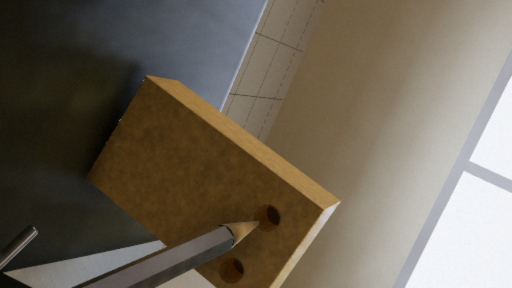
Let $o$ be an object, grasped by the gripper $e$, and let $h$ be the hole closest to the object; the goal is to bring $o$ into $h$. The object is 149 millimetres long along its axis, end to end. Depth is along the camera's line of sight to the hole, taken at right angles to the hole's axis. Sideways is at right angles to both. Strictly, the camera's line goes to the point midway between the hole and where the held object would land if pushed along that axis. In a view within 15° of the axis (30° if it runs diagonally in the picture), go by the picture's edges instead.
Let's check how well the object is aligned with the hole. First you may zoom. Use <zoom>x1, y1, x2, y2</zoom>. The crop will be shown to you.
<zoom>170, 148, 310, 288</zoom>
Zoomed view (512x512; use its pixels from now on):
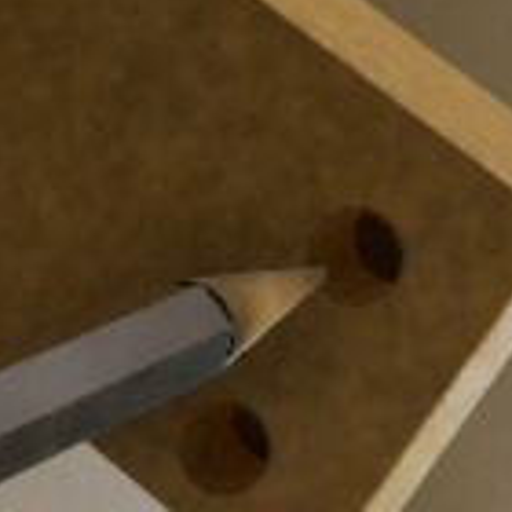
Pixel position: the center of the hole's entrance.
[353, 256]
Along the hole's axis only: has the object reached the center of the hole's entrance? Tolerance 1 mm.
No
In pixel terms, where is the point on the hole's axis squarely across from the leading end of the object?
[321, 270]
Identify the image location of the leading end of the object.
[321, 272]
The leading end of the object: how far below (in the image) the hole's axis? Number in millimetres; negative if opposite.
0
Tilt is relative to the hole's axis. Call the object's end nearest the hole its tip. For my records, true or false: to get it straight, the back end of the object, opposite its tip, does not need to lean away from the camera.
True
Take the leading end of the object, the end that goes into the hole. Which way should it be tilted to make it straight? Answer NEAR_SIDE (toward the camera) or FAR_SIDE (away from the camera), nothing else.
FAR_SIDE
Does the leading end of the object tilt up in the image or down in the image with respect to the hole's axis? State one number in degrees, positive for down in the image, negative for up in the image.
-0.9
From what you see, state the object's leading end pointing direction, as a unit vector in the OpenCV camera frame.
[0.54, -0.14, 0.83]
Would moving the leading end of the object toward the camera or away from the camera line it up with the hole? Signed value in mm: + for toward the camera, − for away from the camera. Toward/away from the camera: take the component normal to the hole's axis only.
0
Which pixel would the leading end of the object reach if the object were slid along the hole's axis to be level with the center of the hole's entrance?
[352, 258]
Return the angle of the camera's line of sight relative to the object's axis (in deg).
36.5°
